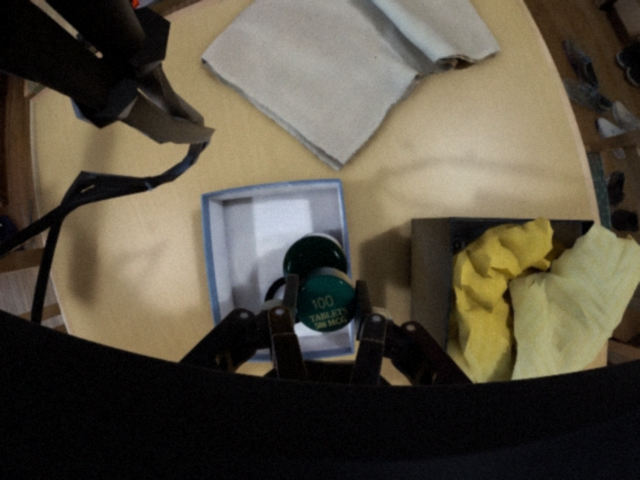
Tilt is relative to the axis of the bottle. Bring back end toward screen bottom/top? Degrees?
Toward screen top, 10°

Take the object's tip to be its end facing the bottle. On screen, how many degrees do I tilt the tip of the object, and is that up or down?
10°, down

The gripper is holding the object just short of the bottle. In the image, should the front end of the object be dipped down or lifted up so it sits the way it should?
down

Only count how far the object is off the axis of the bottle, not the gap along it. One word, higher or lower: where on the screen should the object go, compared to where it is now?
higher

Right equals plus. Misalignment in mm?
8.7 mm

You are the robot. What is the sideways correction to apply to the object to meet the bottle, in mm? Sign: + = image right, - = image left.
-8.7 mm

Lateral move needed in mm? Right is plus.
-8.7 mm
